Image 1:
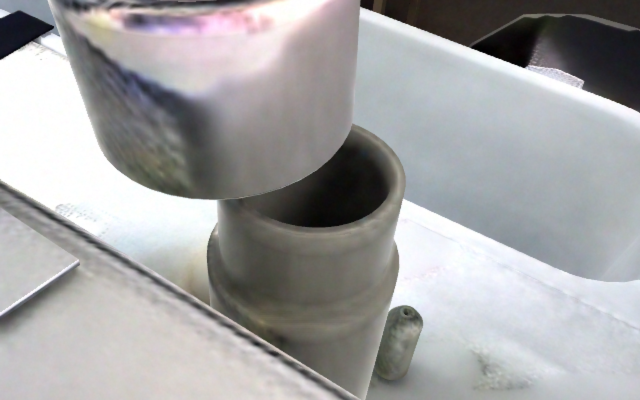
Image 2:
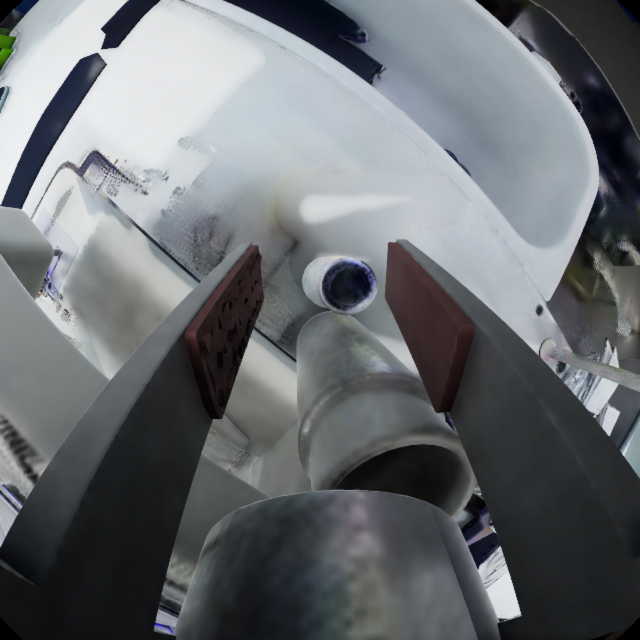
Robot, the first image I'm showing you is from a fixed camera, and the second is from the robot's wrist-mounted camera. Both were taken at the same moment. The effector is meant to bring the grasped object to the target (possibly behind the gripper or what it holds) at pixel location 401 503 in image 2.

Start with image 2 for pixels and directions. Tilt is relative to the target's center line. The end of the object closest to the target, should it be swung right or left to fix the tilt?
It should be swung left.

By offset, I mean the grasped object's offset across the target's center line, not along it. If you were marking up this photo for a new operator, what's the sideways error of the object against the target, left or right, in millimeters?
Left, 22.5 mm
